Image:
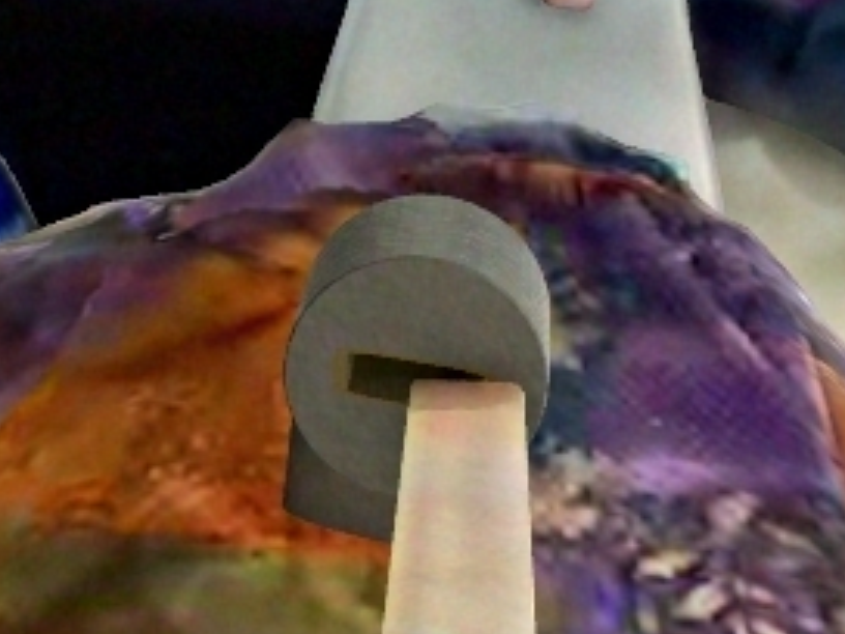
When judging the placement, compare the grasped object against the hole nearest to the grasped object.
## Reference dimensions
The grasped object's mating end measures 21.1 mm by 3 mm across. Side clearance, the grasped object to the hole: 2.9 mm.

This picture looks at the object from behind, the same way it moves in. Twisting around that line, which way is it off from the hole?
Counterclockwise.

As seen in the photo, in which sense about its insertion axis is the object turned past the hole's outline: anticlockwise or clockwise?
anticlockwise

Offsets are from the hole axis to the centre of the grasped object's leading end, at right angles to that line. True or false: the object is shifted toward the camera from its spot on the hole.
True

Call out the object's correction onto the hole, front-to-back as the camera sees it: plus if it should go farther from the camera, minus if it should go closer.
+1.3 mm

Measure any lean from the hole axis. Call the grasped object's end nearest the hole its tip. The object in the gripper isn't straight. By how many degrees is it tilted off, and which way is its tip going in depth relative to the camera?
6°, tip away from the camera

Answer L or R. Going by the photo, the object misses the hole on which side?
R
